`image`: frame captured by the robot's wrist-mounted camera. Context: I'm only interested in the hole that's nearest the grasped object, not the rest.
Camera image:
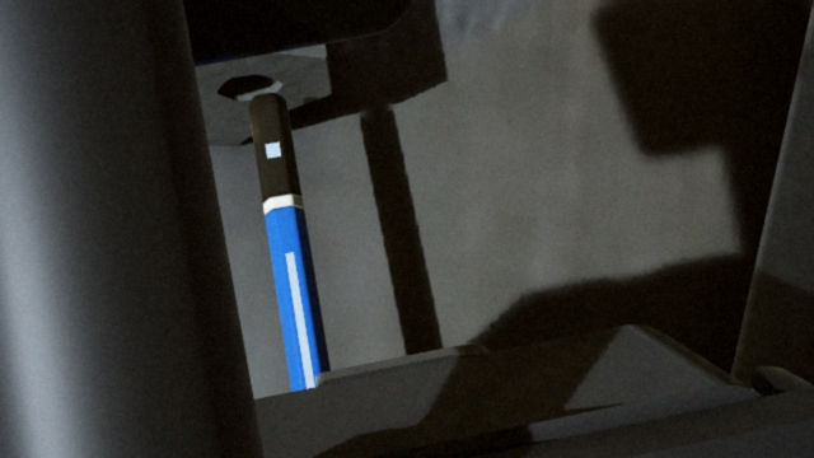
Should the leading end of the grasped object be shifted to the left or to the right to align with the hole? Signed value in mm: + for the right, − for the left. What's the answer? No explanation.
-3.1
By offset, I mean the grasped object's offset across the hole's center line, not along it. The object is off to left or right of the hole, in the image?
Right
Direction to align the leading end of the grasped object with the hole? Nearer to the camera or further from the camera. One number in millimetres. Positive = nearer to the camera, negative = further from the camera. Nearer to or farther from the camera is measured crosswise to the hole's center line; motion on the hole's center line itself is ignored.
-1.7
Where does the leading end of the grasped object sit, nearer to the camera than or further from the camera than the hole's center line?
nearer
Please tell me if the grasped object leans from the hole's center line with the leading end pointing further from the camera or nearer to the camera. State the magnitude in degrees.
further, 1.4 degrees
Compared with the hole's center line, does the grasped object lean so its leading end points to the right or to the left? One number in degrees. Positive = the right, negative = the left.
-1.2
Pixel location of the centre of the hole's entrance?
[249, 88]
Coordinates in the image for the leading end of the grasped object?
[266, 96]
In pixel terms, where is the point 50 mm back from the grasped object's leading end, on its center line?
[303, 331]
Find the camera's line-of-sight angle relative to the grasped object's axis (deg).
66.2 degrees
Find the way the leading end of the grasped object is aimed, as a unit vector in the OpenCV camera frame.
[-0.18, -0.95, 0.24]
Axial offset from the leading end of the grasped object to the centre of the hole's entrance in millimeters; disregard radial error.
2.9 mm
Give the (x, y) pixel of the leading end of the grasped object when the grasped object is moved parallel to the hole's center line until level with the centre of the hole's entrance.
[264, 83]
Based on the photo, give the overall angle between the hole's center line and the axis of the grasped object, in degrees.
1.8 degrees
